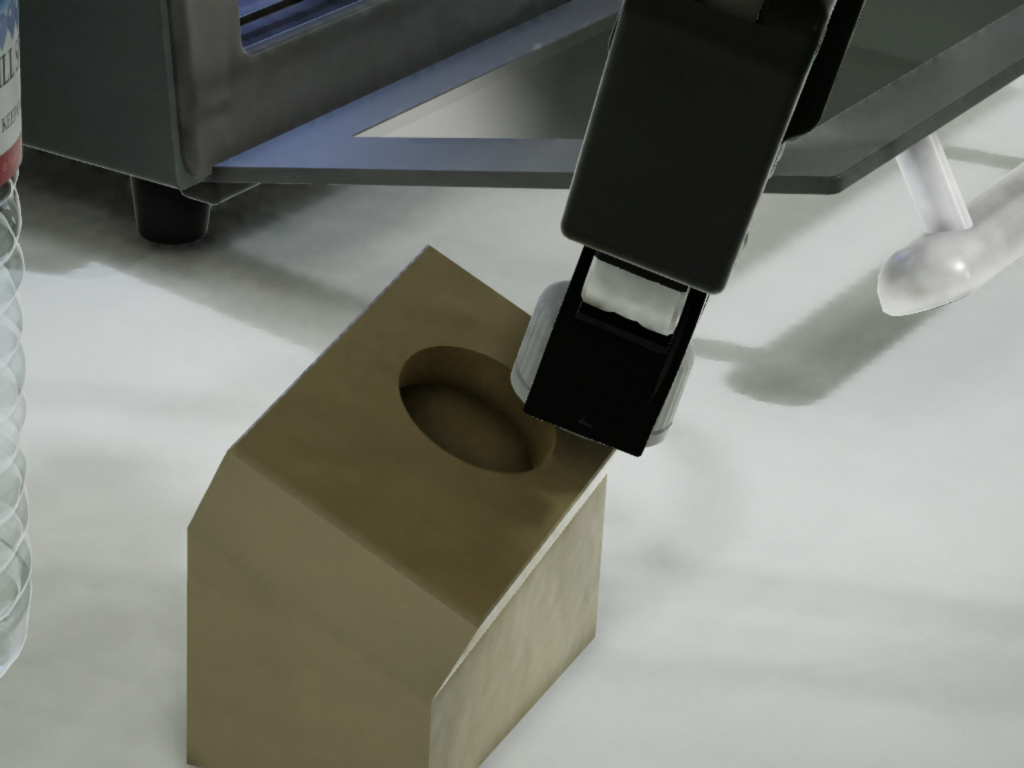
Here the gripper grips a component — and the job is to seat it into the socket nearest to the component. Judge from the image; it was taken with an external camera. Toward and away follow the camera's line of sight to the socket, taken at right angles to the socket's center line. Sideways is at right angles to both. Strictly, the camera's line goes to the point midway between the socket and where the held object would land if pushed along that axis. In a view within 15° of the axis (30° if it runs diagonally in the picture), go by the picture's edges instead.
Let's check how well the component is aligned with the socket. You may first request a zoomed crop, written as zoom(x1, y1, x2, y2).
zoom(160, 120, 720, 680)
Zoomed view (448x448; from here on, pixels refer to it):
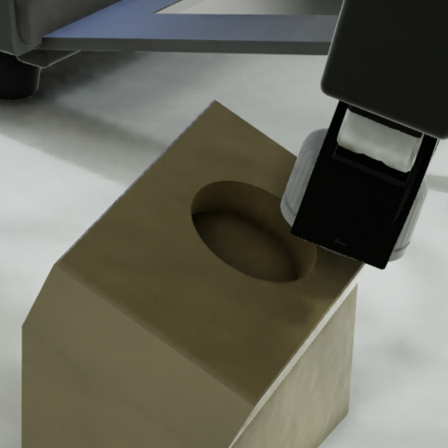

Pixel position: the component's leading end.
x=343, y=225

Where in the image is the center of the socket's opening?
x=254, y=230

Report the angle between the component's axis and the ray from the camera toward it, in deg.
63

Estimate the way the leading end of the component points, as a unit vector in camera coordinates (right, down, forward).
[-0.31, 0.83, 0.46]

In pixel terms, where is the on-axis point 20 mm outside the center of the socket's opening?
x=290, y=169

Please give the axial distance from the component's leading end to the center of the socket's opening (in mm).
8.6

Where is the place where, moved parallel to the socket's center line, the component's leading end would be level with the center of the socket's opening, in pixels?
x=327, y=251

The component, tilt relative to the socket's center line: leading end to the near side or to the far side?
near side

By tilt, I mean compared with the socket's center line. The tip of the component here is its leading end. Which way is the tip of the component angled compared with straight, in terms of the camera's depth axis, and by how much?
Toward the camera, 12°

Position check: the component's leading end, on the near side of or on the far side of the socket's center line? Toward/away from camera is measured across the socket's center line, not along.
far side

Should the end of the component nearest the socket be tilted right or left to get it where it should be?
left

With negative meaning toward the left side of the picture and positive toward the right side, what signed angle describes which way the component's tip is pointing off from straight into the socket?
+10°
